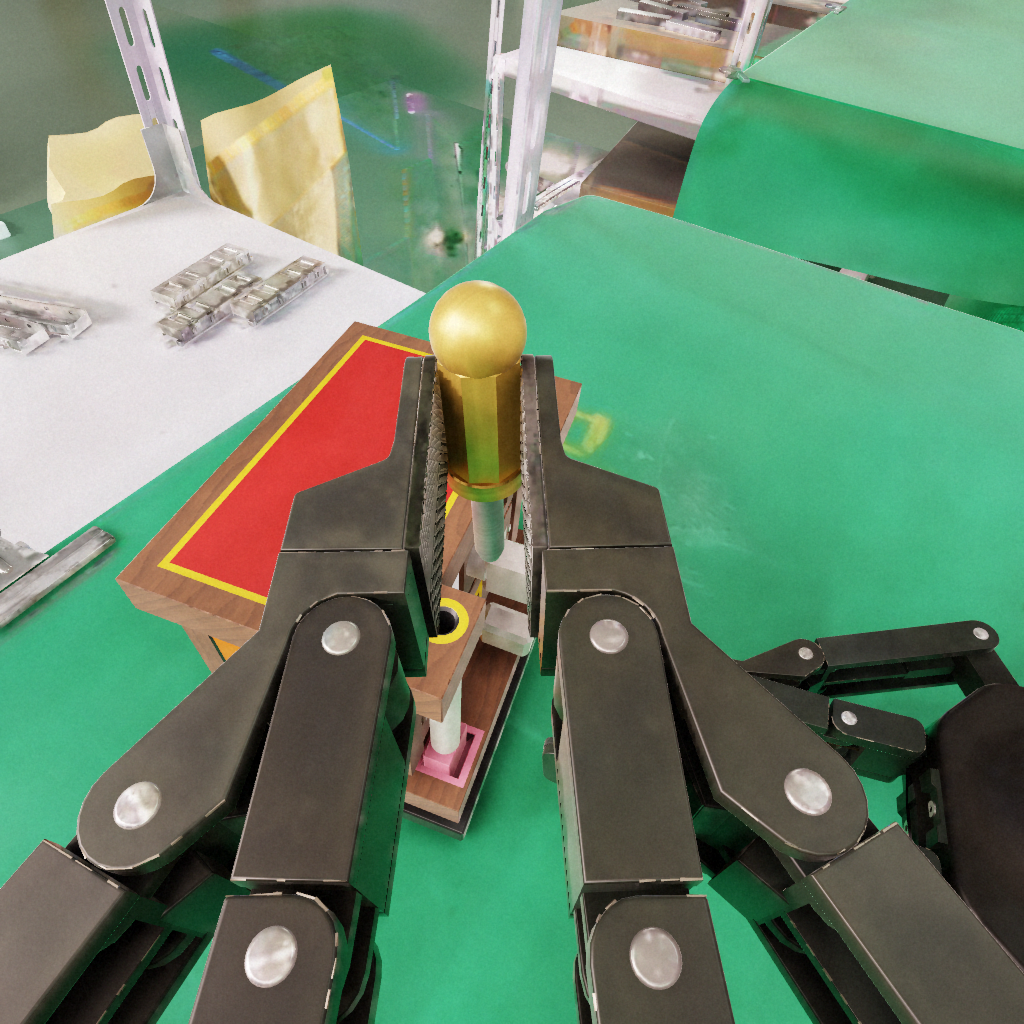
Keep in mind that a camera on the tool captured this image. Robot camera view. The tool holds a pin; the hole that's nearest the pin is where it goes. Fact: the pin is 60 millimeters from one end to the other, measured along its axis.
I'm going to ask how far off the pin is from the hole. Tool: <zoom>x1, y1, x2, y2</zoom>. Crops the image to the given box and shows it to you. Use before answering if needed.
<zoom>360, 450, 650, 740</zoom>
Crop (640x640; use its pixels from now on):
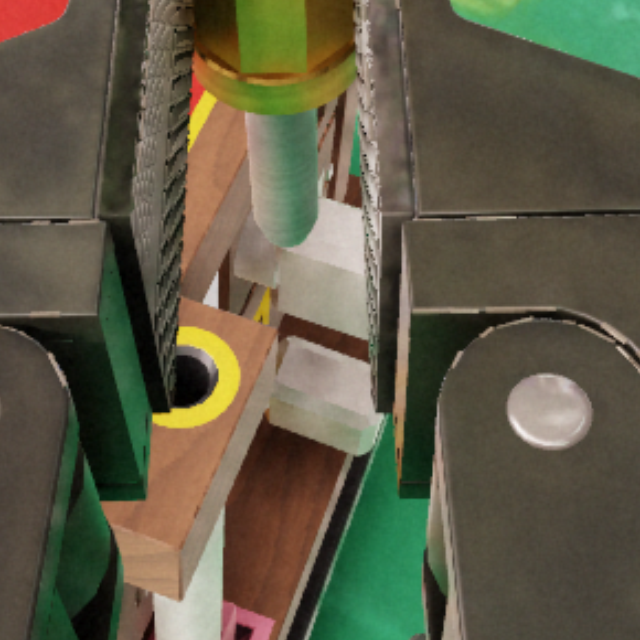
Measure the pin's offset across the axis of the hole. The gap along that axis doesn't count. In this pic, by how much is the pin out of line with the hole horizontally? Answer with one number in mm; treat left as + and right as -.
-10.3 mm
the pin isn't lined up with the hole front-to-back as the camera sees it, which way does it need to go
back, away from the camera
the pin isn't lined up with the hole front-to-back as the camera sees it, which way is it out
forward, toward the camera
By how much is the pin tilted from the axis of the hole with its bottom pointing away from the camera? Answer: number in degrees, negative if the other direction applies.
0
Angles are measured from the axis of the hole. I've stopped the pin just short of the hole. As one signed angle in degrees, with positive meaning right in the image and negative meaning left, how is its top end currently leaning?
-5°
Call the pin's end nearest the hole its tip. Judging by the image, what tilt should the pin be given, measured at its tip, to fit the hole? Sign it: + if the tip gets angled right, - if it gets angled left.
-5°
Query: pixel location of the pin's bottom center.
(287, 231)
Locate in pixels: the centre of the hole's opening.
(181, 375)
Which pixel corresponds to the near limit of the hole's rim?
(179, 404)
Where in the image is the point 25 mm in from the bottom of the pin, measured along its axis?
(277, 43)
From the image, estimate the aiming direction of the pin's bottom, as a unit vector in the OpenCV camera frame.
[0.01, 0.65, 0.76]
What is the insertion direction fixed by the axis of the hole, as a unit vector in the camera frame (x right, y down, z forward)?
[-0.07, 0.64, 0.76]
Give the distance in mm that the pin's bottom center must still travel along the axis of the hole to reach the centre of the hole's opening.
32.6 mm
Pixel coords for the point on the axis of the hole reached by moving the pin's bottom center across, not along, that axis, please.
(178, 198)
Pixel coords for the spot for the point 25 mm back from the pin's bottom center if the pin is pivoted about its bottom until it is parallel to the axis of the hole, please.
(302, 45)
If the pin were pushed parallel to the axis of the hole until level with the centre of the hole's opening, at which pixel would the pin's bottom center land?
(273, 405)
